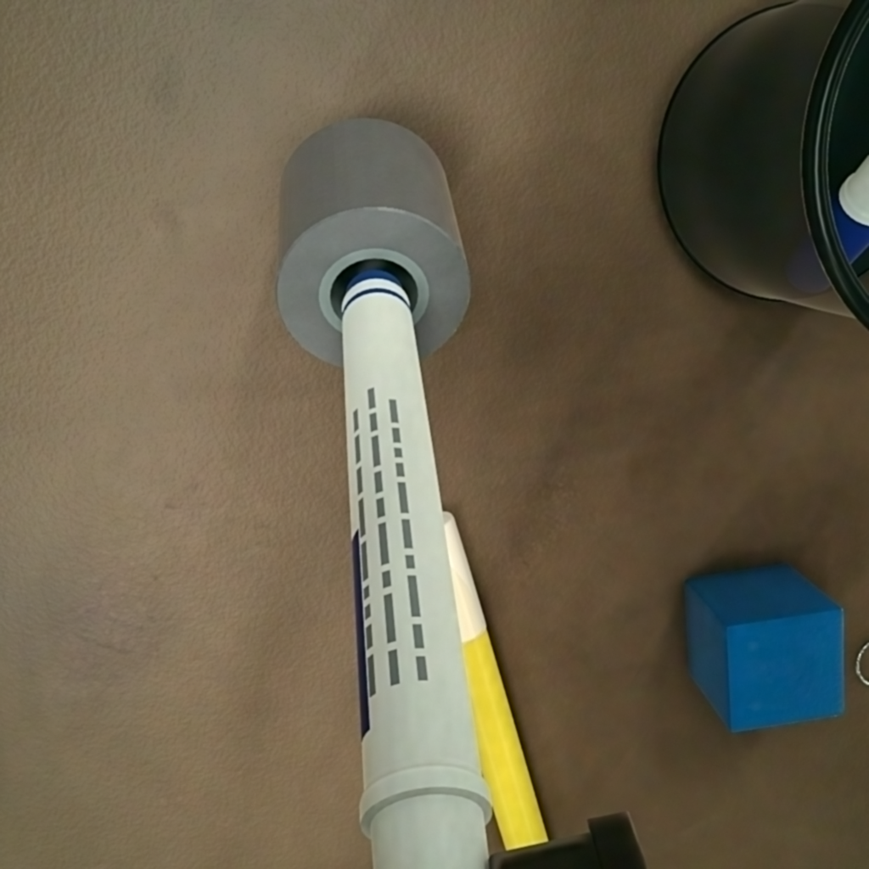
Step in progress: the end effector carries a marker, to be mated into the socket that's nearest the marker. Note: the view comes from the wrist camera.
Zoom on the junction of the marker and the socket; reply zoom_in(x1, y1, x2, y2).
zoom_in(240, 200, 500, 460)
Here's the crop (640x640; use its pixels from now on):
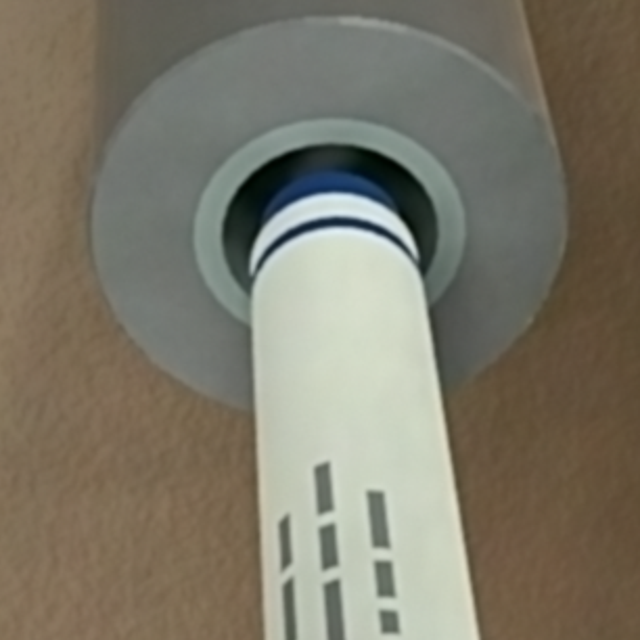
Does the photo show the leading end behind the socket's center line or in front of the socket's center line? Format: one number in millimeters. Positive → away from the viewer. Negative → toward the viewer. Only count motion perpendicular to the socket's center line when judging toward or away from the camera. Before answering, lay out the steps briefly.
Leading end at [330, 229], socket at [330, 237]
Gap along the axis ≈ 2.6 mm
Pushed straight in, it lands at [328, 211]
Its miss has a component of 25.4 px toward the viewer
Scale that way ≈ 10.12 px/mm
Offset = 25.4 / 10.12 = 2.5 mm
So: -2.5
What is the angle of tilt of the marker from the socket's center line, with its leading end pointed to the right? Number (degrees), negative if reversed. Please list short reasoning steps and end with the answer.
Leading end at [330, 229]
30 mm back along its center line: [353, 460]
If it were straight, that would be at [354, 465]
The difference has a component of 0.6 px to the left
At about 13.92 px/mm, that's 0.6 / 13.92 = 0.0 mm
Its rear end leans asin(0.0 / 30) = 0° that way
So: 0
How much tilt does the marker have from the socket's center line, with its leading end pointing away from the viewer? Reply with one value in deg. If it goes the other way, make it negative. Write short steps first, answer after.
If it were straight, the marker would be seen about 34° from end-on
It's seen about 33° from end-on
Its rear end leans 34 - 33 = 1° toward the viewer, so its leading end points away from the viewer
So: 1
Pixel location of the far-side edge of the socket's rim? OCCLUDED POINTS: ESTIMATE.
[339, 324]
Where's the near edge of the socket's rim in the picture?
[321, 143]
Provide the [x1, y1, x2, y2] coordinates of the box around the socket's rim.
[222, 143, 438, 324]
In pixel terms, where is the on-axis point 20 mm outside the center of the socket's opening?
[345, 384]
